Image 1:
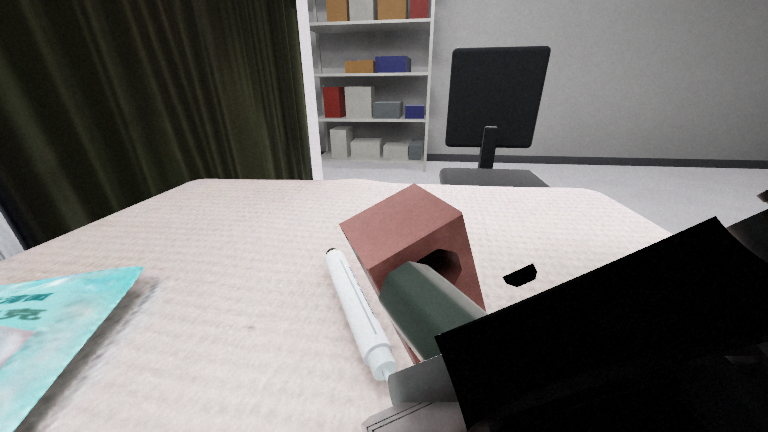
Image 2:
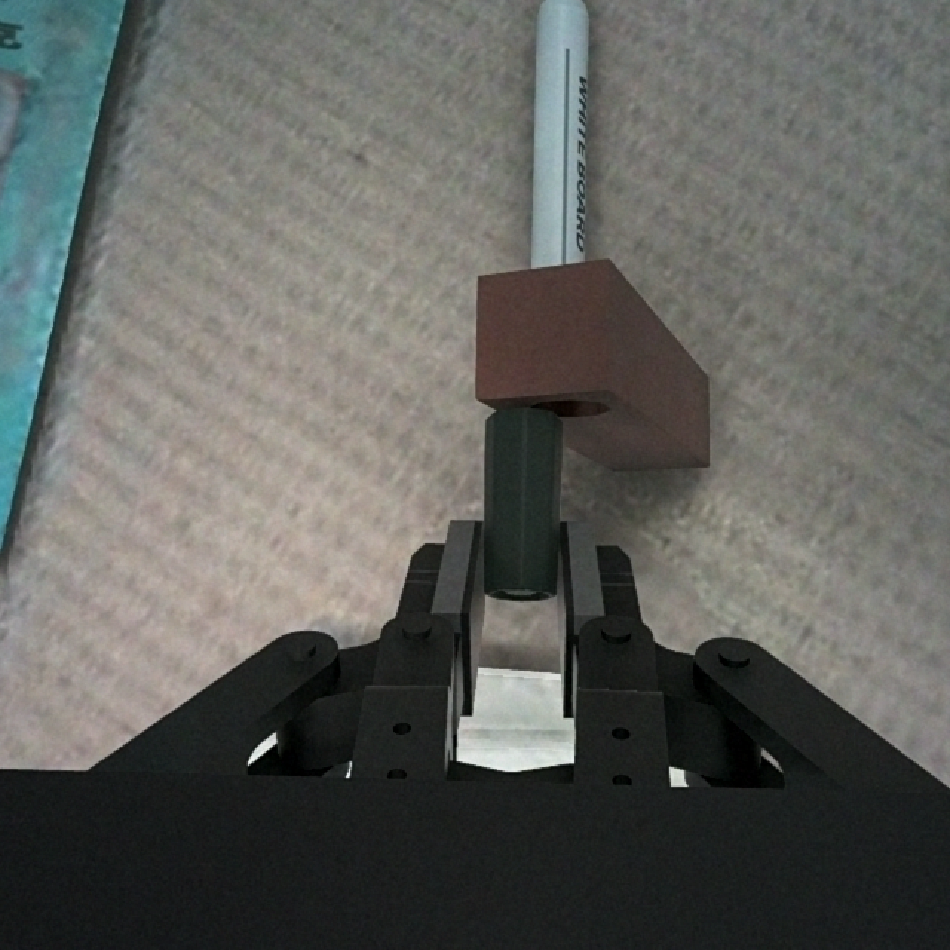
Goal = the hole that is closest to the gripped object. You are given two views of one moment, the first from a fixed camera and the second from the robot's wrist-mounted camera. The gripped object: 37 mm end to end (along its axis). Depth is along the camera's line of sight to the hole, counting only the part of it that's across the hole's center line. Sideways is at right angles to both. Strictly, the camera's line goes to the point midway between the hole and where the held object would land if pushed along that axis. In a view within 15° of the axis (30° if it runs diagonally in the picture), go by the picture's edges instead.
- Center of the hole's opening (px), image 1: [435, 276]
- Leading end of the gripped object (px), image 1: [408, 290]
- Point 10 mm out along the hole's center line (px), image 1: [457, 300]
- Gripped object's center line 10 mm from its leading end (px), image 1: [428, 312]
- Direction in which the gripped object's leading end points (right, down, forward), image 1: [-0.37, -0.23, 0.90]
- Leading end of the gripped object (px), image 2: [524, 420]
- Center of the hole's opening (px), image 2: [569, 409]
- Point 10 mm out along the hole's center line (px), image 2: [569, 456]
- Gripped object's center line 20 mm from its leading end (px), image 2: [522, 513]
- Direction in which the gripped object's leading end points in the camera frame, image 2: [0.03, -0.95, 0.30]
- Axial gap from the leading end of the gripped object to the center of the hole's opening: 2 mm
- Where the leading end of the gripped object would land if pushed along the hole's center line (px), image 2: [524, 408]
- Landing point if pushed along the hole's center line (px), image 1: [403, 284]
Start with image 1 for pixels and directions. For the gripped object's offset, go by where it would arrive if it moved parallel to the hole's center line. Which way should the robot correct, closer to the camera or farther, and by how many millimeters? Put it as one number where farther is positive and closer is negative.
+5 mm
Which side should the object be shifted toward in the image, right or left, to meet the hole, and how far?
Right, 8 mm
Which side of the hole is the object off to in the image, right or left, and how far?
Left, 8 mm
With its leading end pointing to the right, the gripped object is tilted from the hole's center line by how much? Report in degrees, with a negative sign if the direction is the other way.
-5
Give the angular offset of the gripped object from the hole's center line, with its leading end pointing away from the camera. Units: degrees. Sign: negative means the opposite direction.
+8
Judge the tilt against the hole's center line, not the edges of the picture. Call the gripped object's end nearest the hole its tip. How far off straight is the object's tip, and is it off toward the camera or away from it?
8°, away from the camera
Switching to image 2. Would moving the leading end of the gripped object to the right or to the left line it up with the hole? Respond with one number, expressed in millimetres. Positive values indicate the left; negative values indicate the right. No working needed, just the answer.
-9
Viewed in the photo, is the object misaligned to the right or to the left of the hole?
Left
